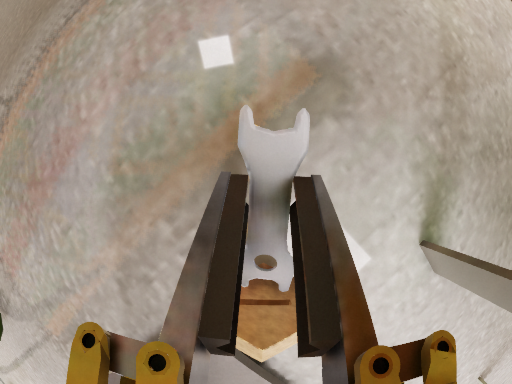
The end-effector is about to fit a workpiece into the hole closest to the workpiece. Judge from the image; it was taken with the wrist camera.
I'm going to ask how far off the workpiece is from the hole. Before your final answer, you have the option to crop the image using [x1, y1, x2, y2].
[140, 90, 400, 350]
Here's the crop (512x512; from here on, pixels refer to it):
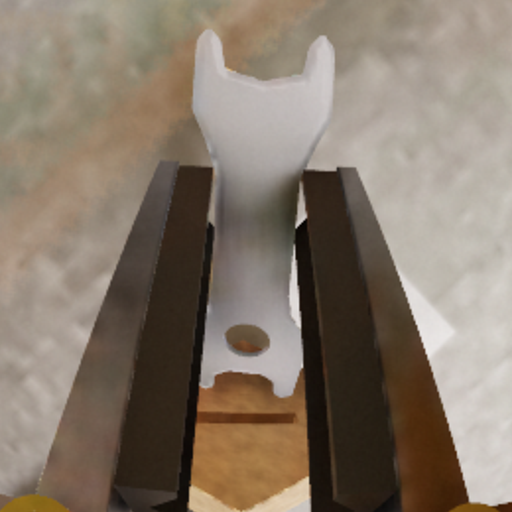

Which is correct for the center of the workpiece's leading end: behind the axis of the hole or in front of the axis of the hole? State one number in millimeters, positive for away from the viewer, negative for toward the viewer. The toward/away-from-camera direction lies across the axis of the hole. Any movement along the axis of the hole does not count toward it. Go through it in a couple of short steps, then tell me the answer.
Leading end at [243, 391], hole at [242, 418]
Gap along the axis ≈ 2.6 mm
Pushed straight in, it lands at [242, 395]
Its miss has a component of 22.4 px away from the viewer
Scale that way ≈ 2.68 px/mm
Offset = 22.4 / 2.68 = 8.4 mm
Answer: 8.4

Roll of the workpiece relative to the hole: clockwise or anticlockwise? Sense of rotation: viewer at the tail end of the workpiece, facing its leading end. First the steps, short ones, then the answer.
Across its leading end, its midline runs from [199, 385] to [287, 396]
Matched to the hole, that would run from [198, 390] to [287, 392]
So it's rolled about 7° clockwise
Answer: clockwise

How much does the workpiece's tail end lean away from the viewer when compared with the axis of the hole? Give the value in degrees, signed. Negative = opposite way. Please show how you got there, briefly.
Leading end at [243, 391]
50 mm back along its center line: [252, 265]
If it were straight, that would be at [249, 284]
The difference has a component of 21.0 px away from the viewer
At about 2.87 px/mm, that's 21.0 / 2.87 = 7.3 mm
Its tail end leans asin(7.3 / 50) = 8° that way, so its leading end points toward the viewer
Answer: 8

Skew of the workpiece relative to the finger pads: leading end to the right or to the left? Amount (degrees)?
0°

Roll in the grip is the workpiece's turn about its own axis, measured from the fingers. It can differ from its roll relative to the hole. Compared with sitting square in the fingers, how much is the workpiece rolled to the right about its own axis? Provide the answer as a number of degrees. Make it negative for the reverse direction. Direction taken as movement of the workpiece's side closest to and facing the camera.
-6
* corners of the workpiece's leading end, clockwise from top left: [200, 383], [288, 393], [288, 399], [199, 388]
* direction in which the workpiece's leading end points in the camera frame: [-0.03, 0.89, 0.46]
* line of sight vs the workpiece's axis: 39°
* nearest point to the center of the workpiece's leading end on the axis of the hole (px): [242, 414]
